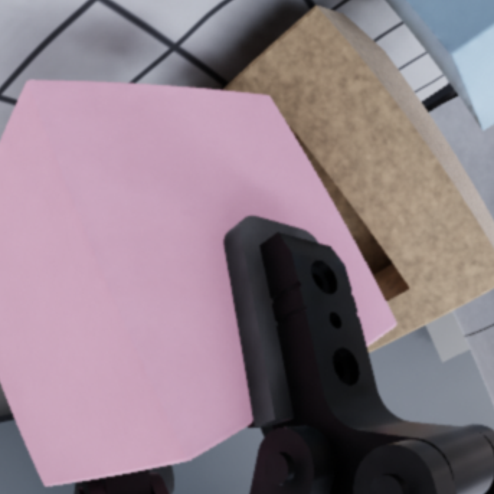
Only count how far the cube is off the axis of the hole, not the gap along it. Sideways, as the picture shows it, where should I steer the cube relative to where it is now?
Further left
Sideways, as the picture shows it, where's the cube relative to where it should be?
Too far right
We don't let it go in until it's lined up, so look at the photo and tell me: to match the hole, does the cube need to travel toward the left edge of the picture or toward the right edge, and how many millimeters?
Toward the left edge, 1.1 mm
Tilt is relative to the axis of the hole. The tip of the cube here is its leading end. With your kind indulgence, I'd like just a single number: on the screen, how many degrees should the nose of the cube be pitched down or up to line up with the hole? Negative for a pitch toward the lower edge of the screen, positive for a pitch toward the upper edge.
+8°
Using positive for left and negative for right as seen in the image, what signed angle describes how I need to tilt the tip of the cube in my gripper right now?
20°
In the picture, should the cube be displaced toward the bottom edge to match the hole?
Yes
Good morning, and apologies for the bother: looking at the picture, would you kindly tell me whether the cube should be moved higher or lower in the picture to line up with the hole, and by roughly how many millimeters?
Lower, by 11.1 mm
